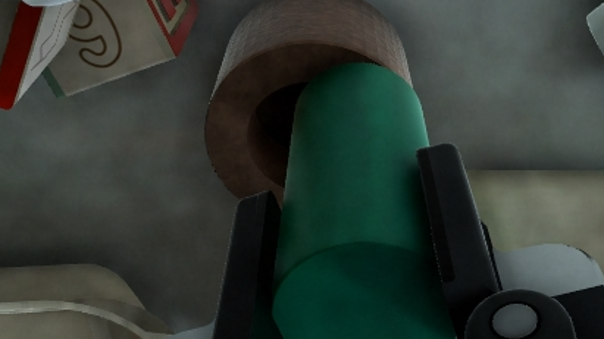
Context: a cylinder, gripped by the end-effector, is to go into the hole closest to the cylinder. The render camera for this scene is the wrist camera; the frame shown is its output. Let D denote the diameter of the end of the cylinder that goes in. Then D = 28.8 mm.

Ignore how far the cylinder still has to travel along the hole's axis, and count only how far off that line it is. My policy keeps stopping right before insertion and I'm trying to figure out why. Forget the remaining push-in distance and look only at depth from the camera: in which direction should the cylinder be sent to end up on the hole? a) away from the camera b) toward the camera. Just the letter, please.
a

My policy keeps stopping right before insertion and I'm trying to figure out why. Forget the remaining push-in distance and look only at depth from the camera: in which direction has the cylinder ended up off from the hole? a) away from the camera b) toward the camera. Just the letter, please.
b

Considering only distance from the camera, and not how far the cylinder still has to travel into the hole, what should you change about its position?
Move it farther from the camera

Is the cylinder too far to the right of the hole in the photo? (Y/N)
Y

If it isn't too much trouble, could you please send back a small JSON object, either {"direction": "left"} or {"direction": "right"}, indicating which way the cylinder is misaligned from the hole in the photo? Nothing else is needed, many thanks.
{"direction": "right"}
